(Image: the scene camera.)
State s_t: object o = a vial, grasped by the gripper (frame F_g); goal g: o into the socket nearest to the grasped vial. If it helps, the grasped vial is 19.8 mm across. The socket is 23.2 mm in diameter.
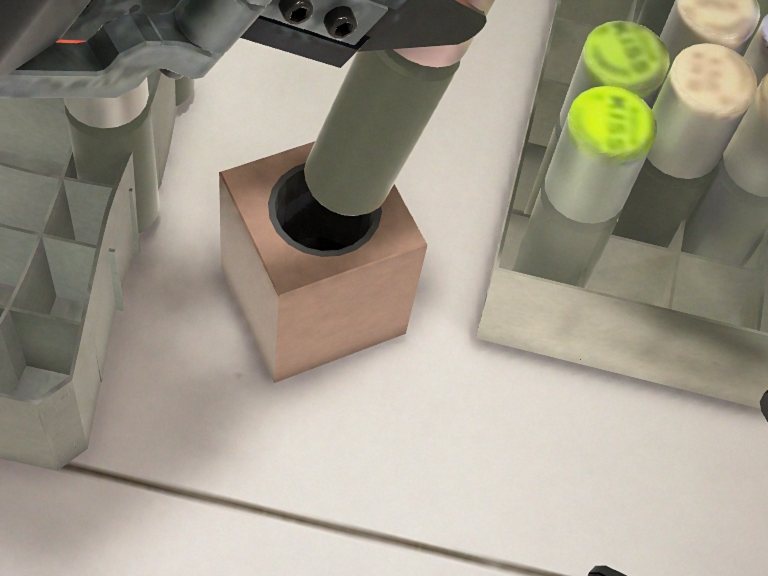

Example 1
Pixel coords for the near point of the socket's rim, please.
[319, 250]
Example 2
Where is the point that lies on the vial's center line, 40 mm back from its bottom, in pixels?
[403, 66]
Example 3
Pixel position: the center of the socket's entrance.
[325, 207]
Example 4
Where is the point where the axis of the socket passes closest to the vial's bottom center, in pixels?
[327, 188]
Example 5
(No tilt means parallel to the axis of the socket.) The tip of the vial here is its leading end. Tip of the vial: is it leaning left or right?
Left.
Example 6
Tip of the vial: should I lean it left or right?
Right.
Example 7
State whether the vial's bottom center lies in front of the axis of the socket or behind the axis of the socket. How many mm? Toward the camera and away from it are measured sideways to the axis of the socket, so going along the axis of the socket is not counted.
behind, 1.4 mm
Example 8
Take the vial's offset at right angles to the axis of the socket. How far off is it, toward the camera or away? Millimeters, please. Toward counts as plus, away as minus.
-1.4 mm
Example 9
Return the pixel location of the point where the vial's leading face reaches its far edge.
[345, 153]
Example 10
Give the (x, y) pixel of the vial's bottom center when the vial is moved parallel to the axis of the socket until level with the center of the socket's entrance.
[340, 204]
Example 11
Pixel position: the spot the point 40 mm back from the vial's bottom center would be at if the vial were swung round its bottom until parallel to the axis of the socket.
[357, 76]
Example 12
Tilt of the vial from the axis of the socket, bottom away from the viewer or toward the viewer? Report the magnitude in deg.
toward, 8°
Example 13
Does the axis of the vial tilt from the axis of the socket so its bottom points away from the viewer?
no
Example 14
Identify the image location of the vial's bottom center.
[343, 184]
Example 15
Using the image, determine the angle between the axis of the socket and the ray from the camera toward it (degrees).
32°
